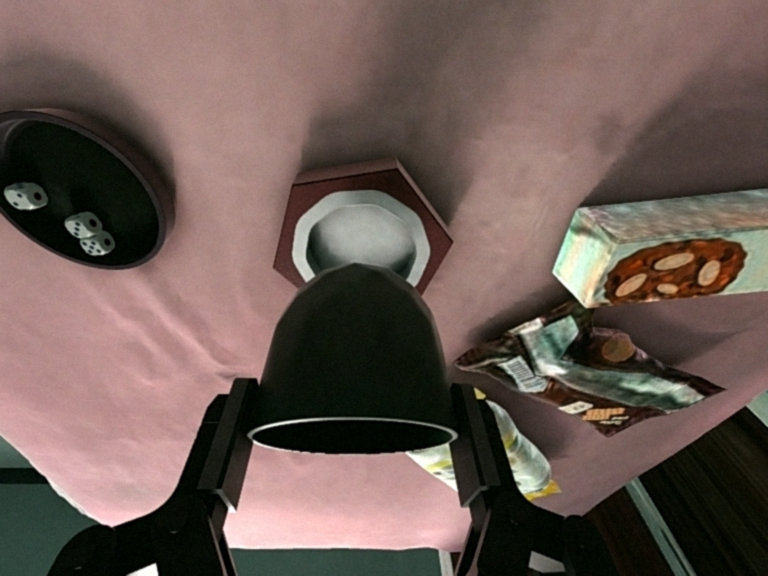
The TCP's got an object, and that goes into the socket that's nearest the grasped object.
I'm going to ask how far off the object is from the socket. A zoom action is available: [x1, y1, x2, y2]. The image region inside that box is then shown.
[150, 180, 520, 550]
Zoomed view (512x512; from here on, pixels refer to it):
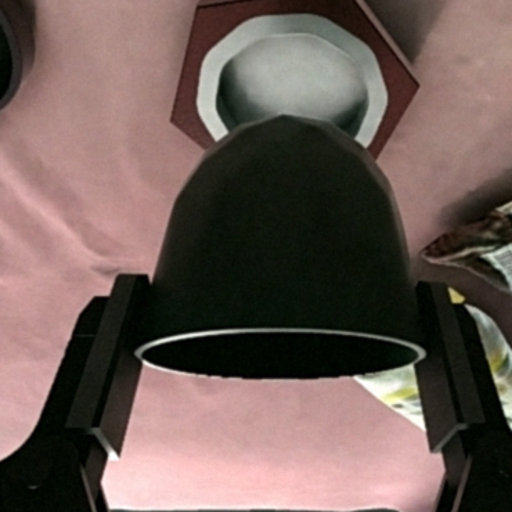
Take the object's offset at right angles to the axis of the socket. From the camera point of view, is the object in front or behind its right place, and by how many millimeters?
Behind, 1.3 mm
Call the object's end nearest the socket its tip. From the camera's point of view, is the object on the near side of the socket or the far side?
The far side.
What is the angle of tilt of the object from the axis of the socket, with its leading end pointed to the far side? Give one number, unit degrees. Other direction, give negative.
-19
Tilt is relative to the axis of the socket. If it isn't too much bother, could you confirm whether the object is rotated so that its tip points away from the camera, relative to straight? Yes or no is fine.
No
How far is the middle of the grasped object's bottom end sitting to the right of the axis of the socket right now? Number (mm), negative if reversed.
0.0
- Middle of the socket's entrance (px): [292, 105]
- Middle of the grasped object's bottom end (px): [290, 152]
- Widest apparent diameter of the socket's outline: 153 px
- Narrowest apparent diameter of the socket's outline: 130 px
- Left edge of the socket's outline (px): [214, 101]
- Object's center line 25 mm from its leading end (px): [288, 216]
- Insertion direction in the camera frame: [-0.03, -0.61, 0.79]
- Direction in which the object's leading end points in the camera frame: [-0.01, -0.83, 0.56]
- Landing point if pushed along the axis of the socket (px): [292, 107]
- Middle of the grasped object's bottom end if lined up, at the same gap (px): [290, 150]
